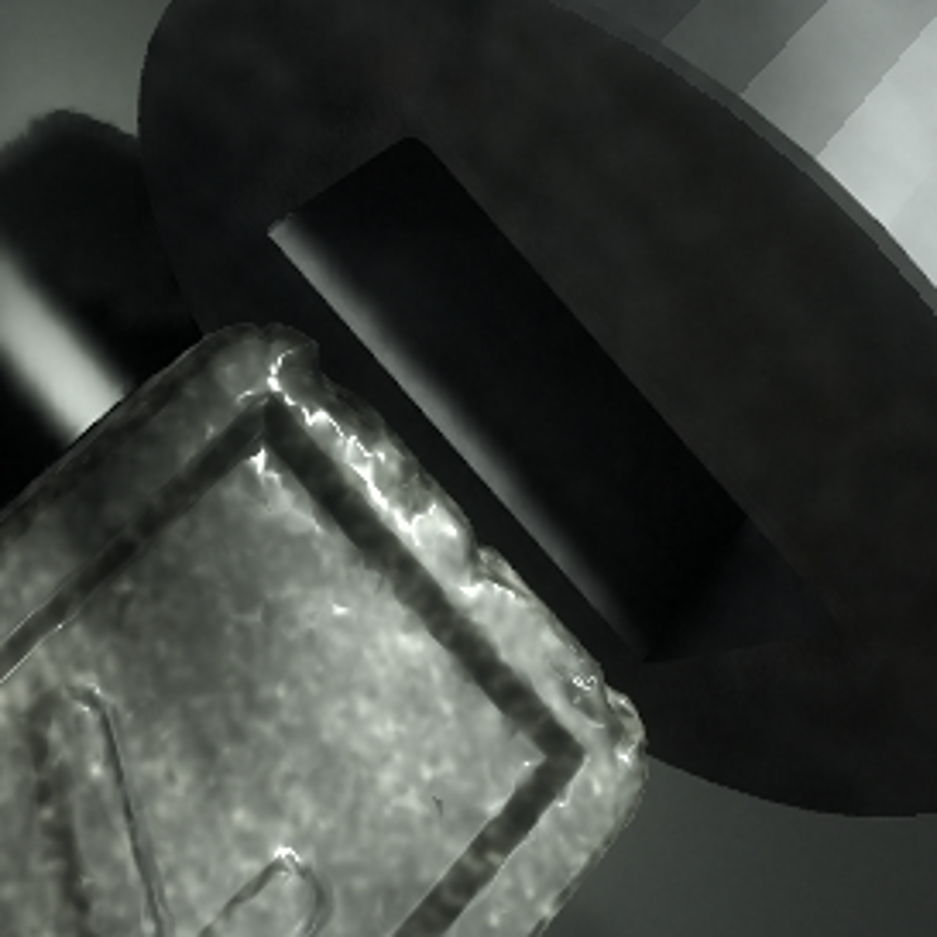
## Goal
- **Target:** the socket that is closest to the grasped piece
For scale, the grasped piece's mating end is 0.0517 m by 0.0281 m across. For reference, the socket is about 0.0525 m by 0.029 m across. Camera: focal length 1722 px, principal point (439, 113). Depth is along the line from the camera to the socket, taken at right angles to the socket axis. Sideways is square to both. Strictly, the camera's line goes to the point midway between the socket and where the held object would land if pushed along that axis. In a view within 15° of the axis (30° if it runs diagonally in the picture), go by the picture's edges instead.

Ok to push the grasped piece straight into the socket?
Not yet. Tilt the grasped piece's back end 6° closer to the camera, pivoting on its leading end. Turn it 3° clockwise, as seen from its back end. Move the grasped piece 1.3 mm right and 12.3 mm closer to the camera. Then slide it straight in.
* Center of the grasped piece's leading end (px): (422, 524)
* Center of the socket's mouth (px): (536, 417)
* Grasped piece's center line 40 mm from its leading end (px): (75, 897)
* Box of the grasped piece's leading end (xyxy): [213, 299, 666, 713]
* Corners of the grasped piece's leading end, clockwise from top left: (213, 365), (296, 299), (666, 709), (528, 713)
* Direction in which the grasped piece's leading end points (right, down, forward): [0.65, -0.59, 0.48]
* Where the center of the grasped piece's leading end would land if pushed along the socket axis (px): (480, 459)
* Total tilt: 6°
